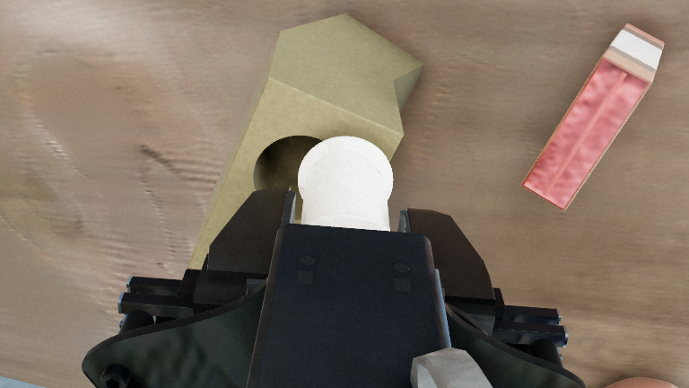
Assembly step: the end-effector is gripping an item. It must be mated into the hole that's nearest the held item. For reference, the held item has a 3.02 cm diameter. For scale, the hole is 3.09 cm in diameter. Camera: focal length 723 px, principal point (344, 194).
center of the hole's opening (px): (300, 178)
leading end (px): (345, 179)
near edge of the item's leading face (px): (347, 135)
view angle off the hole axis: 27°
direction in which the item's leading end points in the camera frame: [0.00, -0.47, 0.88]
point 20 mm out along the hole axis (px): (297, 208)
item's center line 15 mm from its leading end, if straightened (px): (345, 201)
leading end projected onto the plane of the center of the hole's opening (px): (345, 173)
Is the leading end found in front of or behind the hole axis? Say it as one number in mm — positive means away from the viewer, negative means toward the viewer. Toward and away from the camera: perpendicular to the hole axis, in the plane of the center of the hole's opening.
-2.7
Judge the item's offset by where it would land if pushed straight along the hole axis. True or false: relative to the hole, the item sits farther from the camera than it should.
False
